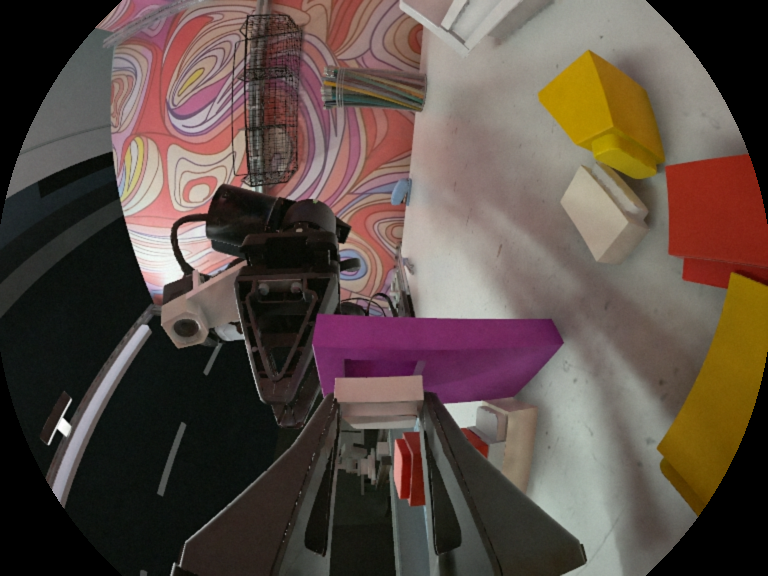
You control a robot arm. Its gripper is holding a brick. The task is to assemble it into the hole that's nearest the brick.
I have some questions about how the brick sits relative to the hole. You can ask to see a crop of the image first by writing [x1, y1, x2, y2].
[260, 280, 440, 460]
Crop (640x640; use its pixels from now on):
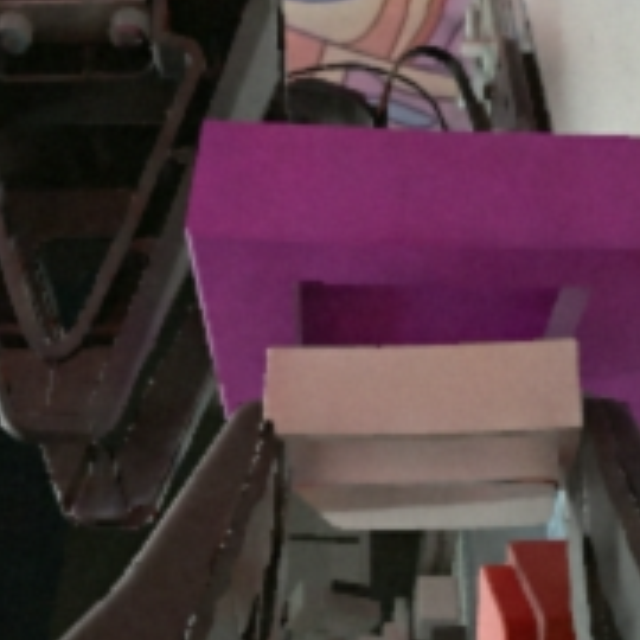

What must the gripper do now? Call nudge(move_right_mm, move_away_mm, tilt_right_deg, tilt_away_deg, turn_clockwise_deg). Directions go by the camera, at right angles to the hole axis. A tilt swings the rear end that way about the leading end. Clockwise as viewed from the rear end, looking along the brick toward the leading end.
nudge(0.1, 2.9, 1, -8, 10)

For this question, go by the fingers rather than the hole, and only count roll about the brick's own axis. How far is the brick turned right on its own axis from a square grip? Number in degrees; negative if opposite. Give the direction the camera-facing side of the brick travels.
-5.5

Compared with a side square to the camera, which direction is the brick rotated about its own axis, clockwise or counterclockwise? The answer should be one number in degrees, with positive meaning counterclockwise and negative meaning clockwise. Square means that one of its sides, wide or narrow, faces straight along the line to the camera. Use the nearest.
4.5
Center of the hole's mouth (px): (431, 356)
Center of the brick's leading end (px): (432, 391)
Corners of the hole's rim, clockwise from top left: (291, 281), (593, 286), (540, 411), (300, 408)
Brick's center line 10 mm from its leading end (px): (432, 473)
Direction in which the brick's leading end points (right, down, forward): [-0.01, -0.77, 0.64]
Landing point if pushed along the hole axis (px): (430, 345)
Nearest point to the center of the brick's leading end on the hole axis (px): (433, 401)
